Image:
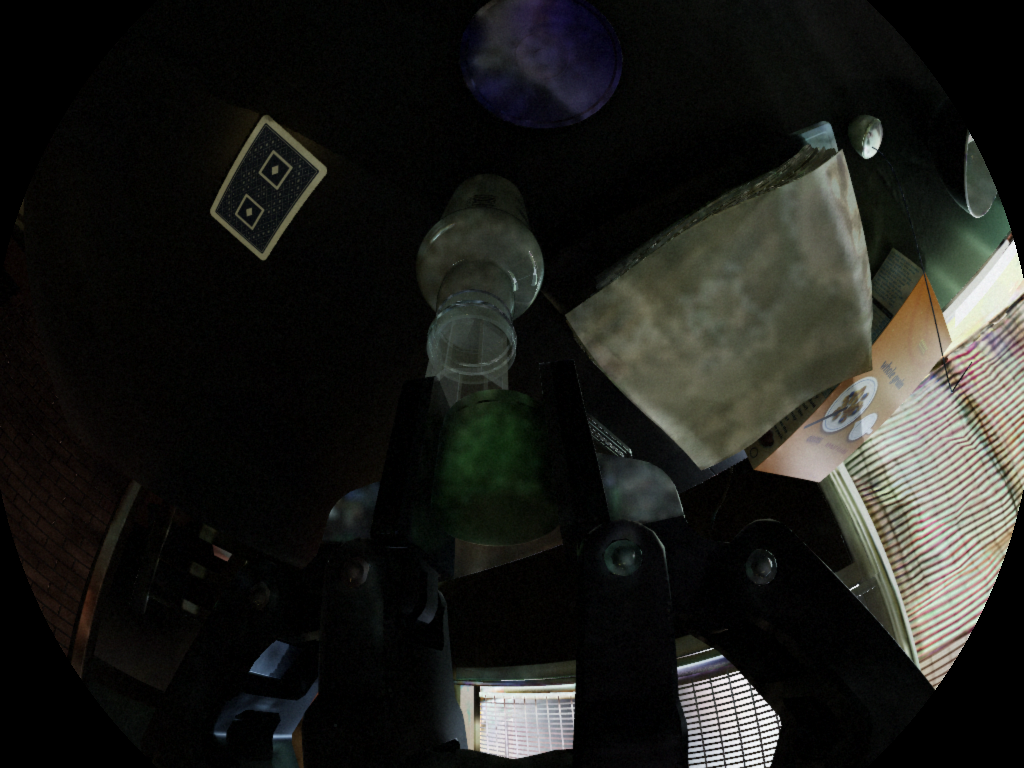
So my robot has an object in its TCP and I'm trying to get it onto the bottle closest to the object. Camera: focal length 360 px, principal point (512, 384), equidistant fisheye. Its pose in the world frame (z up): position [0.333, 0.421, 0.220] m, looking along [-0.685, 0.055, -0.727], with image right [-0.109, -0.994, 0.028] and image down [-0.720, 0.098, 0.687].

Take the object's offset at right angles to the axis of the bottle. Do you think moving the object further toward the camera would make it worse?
No

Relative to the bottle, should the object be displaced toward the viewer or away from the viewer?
Toward the viewer

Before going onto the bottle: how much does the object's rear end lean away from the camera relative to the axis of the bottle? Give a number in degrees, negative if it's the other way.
-4

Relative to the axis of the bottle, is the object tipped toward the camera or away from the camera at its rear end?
toward

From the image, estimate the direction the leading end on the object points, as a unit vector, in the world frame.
[-0.07, 0.00, -1.00]

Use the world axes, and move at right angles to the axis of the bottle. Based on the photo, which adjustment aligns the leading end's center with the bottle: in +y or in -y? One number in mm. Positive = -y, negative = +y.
-7

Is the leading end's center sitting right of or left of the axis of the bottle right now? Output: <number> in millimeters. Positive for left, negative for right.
-7

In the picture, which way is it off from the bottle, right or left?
right

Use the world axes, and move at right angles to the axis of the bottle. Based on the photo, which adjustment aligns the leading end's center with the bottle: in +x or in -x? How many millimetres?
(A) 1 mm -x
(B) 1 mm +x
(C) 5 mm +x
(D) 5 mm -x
C

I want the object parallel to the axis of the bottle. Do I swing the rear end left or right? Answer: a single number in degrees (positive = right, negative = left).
+1

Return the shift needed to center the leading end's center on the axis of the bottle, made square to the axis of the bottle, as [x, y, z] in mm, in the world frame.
[4.6, 6.7, 0.0]

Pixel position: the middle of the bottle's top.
(466, 399)

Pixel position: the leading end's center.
(498, 431)

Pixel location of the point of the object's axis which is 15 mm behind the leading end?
(497, 486)

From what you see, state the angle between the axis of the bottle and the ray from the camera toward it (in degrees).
46 deg

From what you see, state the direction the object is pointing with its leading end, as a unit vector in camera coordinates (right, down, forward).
[-0.02, -0.63, 0.77]

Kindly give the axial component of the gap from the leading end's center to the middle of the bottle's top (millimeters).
6 mm

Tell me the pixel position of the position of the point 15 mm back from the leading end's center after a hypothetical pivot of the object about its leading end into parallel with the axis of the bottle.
(498, 489)
